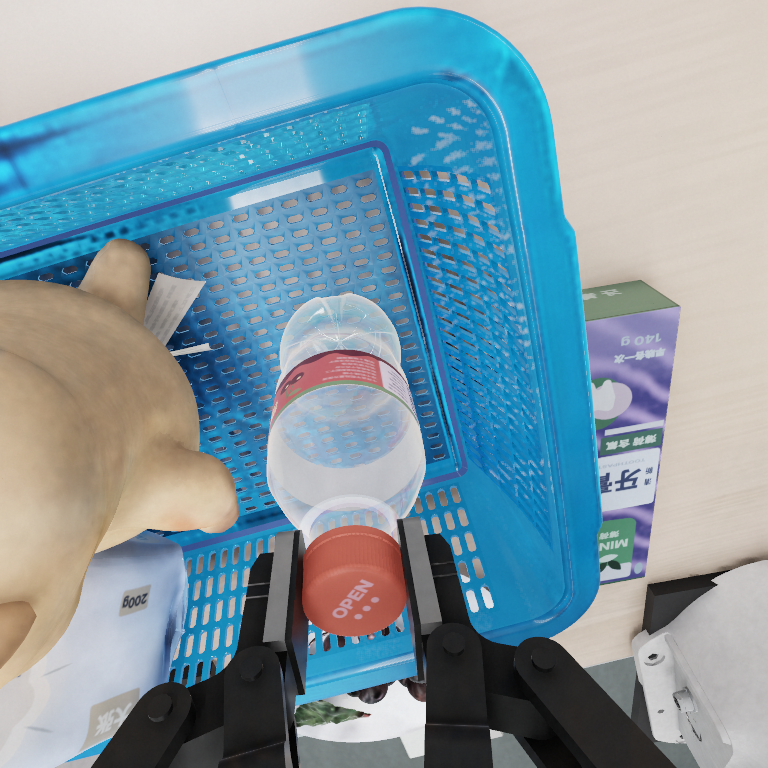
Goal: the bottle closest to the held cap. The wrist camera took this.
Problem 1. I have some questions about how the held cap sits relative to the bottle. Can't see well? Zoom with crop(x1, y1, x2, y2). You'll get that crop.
crop(230, 420, 450, 640)
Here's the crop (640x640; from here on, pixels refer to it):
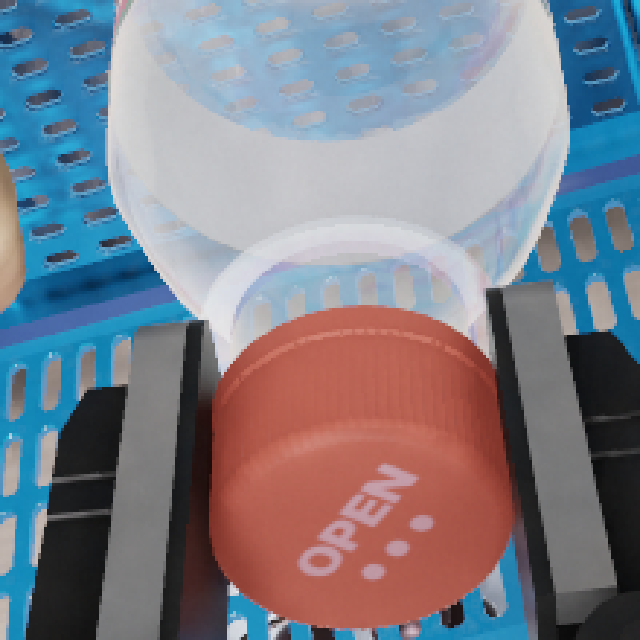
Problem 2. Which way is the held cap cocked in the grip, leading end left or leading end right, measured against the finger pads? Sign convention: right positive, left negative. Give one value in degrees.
0
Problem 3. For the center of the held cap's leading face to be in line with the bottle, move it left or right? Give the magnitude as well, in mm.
0 mm
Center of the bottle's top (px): [351, 344]
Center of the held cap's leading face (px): [358, 412]
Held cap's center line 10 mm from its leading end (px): [361, 494]
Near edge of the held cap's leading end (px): [352, 304]
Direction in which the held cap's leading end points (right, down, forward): [-0.08, -0.49, 0.87]
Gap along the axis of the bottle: 9 mm
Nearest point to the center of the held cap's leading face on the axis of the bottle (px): [354, 411]
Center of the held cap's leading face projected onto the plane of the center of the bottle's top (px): [354, 346]
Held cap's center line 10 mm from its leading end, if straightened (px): [362, 493]
